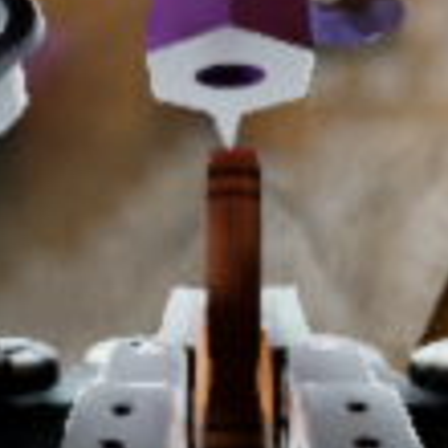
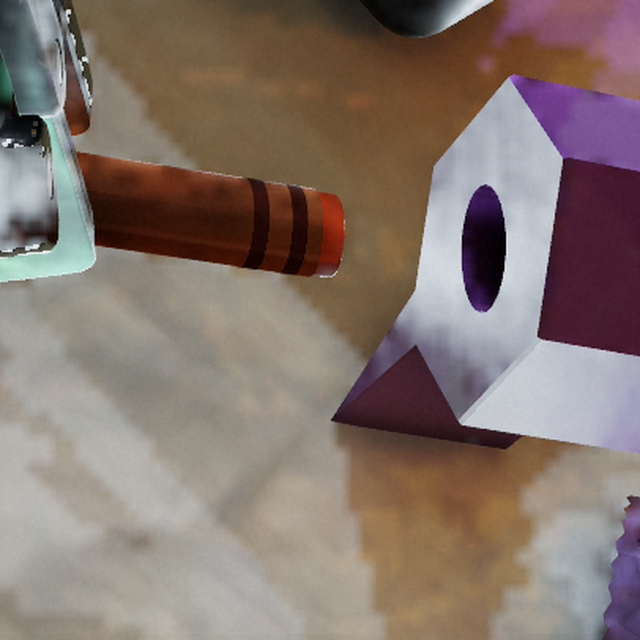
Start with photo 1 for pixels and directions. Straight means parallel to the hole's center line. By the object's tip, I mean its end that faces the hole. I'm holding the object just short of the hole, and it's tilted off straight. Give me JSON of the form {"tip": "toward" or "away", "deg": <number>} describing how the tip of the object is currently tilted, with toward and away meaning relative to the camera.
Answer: {"tip": "toward", "deg": 4}
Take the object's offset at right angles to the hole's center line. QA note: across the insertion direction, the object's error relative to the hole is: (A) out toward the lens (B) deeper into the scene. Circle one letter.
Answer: B
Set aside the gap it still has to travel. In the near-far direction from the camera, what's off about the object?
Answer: It's too far from the camera.
